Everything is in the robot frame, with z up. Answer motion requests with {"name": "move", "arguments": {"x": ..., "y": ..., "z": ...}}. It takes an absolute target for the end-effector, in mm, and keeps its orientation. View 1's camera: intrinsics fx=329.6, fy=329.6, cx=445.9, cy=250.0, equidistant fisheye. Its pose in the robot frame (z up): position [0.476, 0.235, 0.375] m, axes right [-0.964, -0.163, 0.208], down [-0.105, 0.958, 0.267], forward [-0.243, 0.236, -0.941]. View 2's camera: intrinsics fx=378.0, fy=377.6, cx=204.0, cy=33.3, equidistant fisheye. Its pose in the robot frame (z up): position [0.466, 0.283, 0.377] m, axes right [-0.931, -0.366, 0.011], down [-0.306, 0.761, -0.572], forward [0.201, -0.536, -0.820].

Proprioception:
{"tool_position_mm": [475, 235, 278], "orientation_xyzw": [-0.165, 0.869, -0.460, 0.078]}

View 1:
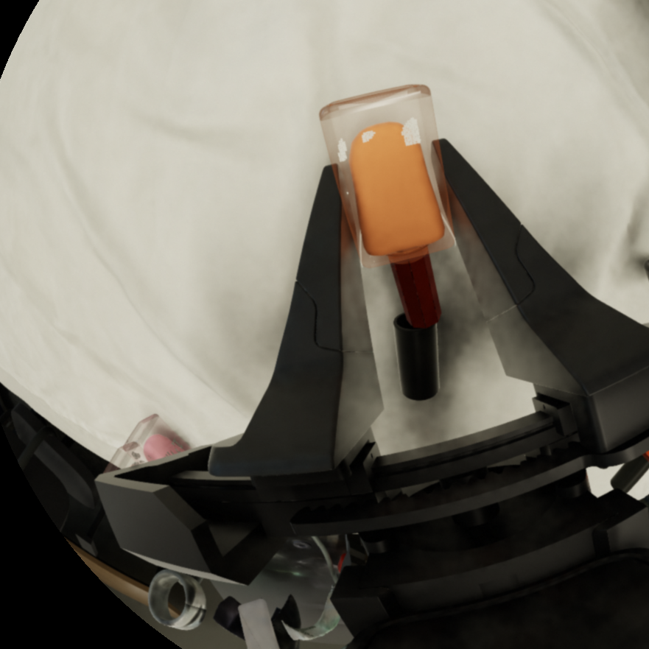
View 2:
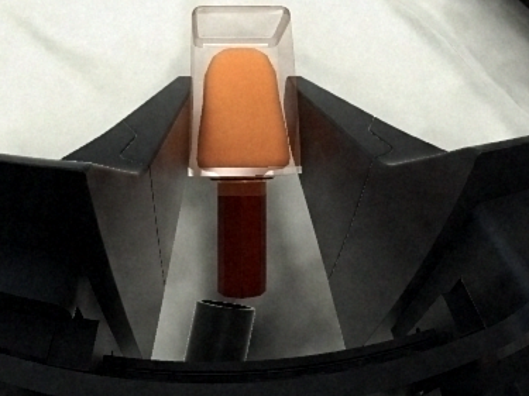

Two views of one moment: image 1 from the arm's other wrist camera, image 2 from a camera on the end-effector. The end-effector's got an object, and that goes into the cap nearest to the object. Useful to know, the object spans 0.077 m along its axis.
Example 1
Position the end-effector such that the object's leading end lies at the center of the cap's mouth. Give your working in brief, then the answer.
Now at [475, 235, 278]
Move by [2, 5, -7]
x: 475 + 2 = 477
y: 235 + 5 = 240
z: 278 - 7 = 271
=> {"name": "move", "arguments": {"x": 477, "y": 240, "z": 271}}

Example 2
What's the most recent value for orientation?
[-0.165, 0.869, -0.460, 0.078]
